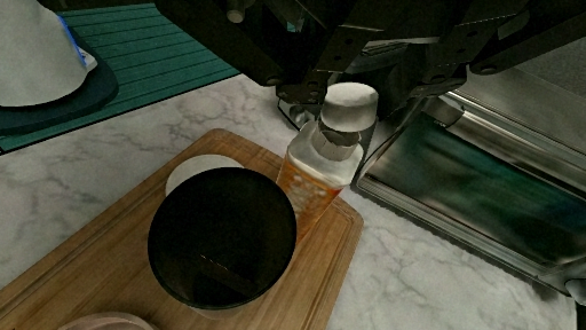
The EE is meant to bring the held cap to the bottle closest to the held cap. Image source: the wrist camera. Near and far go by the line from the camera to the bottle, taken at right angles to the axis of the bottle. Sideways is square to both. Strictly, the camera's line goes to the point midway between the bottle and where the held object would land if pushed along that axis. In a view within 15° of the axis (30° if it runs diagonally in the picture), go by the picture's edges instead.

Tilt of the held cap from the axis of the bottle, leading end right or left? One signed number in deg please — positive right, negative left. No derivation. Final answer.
+20
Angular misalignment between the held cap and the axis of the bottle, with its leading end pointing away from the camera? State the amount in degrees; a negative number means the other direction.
-2
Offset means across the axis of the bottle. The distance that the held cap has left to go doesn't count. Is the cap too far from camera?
Yes
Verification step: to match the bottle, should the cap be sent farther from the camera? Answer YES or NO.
NO
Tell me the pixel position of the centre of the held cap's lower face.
[347, 117]
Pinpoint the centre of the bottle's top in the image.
[339, 130]
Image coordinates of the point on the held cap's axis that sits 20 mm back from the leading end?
[349, 94]
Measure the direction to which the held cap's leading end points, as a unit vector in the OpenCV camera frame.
[0.06, 0.74, 0.67]
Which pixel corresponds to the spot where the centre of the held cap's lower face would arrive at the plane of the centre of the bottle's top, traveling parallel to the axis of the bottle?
[343, 125]
